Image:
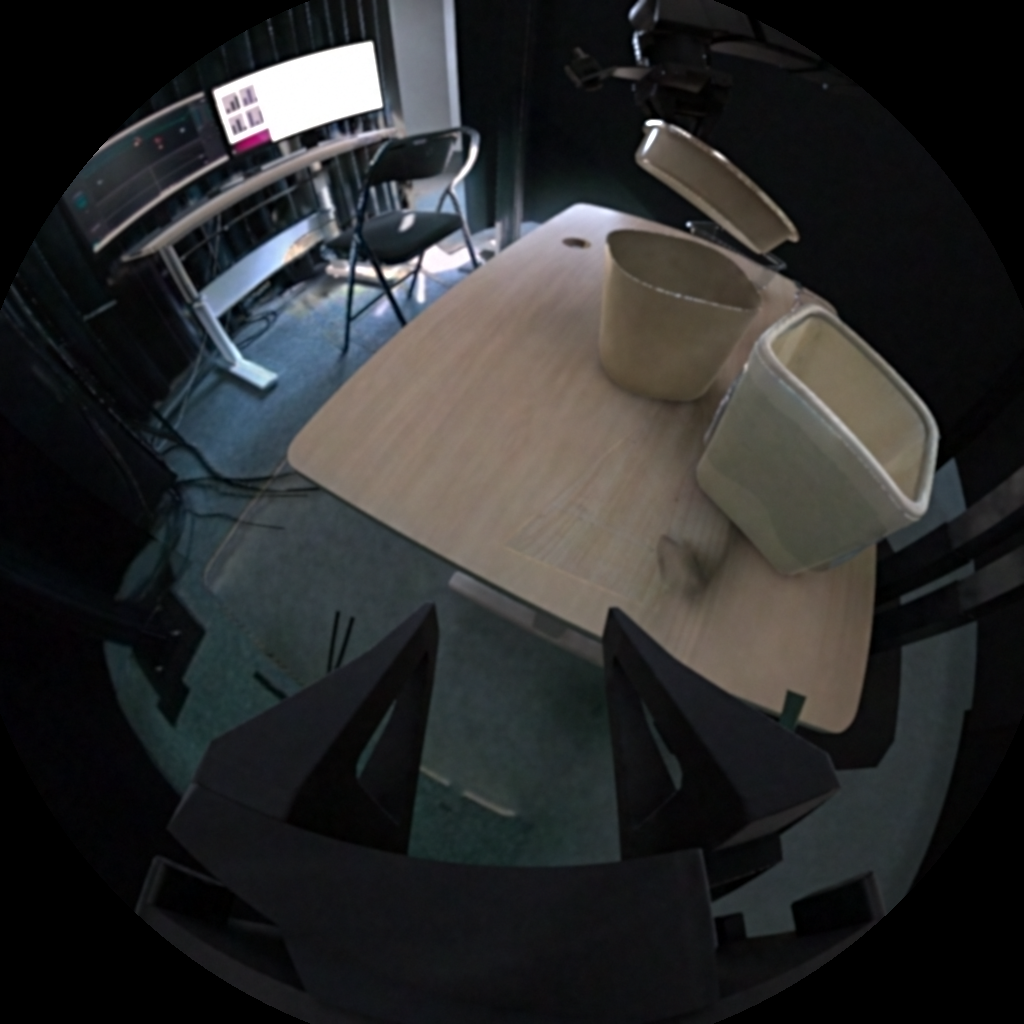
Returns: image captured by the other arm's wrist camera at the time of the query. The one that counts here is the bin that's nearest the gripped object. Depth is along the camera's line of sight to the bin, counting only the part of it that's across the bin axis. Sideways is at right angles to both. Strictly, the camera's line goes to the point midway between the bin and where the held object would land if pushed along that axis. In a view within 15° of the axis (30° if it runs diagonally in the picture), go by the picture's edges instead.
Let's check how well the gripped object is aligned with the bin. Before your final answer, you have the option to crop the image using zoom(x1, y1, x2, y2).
zoom(530, 110, 790, 370)
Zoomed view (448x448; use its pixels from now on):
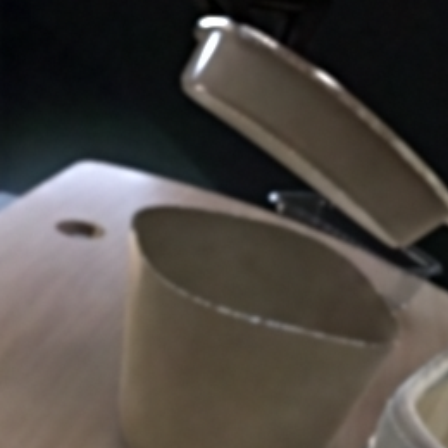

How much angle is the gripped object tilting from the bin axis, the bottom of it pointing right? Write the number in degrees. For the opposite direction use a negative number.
-21

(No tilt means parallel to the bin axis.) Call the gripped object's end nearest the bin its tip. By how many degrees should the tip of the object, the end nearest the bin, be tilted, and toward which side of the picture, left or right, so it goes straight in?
21° to the right

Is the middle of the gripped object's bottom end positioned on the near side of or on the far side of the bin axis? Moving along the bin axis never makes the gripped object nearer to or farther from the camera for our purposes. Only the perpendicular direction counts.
far side

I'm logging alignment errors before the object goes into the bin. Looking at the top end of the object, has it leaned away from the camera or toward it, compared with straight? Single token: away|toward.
away

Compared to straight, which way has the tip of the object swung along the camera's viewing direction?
Toward the camera

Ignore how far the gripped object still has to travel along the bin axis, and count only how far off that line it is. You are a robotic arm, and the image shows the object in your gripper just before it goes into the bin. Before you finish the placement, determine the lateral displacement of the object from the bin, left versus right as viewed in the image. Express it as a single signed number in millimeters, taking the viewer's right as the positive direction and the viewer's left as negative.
-4 mm

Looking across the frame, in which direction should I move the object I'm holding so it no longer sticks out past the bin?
To the right.
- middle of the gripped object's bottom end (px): (290, 160)
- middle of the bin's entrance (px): (267, 263)
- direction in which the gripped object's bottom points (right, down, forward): [-0.43, 0.47, 0.77]
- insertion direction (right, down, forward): [0.00, 0.44, 0.90]
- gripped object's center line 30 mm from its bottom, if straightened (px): (303, 109)
